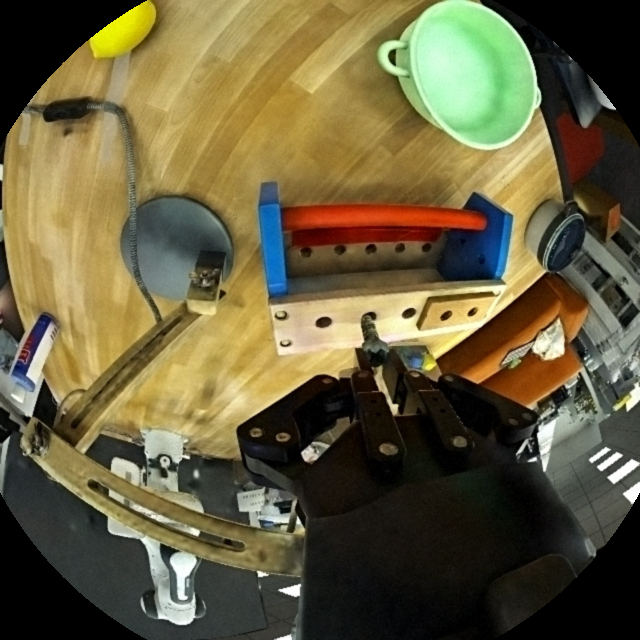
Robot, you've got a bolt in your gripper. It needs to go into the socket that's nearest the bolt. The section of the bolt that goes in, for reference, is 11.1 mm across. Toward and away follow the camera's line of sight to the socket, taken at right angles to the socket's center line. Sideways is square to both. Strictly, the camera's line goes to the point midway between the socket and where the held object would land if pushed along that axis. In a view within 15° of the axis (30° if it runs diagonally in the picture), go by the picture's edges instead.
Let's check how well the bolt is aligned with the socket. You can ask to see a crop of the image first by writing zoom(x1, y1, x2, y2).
zoom(330, 260, 430, 360)
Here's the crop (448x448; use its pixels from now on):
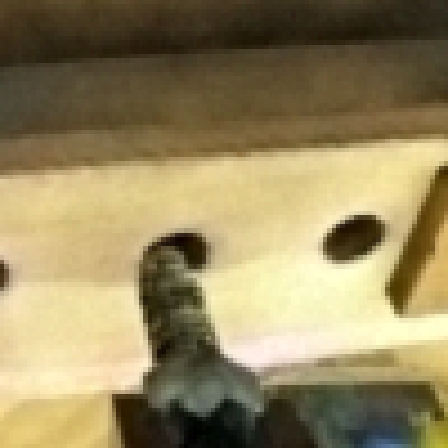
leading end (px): (162, 264)
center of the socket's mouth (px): (174, 258)
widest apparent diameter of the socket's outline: 71 px
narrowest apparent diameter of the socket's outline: 44 px
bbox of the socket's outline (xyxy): [140, 233, 209, 282]
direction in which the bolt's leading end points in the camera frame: [0.03, -0.51, 0.86]
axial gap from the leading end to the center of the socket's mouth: 7.8 mm
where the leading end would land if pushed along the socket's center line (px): (151, 234)
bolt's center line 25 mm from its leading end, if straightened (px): (202, 370)
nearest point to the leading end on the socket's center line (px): (186, 288)
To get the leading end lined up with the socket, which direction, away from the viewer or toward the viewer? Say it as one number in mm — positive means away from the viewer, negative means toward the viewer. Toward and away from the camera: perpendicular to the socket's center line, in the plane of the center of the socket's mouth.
9.7
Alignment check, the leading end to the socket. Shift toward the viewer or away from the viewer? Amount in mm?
9.7 mm away
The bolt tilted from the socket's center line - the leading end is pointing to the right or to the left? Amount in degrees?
3° right
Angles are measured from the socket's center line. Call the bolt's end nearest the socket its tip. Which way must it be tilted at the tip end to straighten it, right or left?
left
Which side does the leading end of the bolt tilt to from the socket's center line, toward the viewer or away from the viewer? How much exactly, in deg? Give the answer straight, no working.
21° away
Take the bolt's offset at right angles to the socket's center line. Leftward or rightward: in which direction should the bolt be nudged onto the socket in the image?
Rightward
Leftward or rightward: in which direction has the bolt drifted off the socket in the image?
Leftward
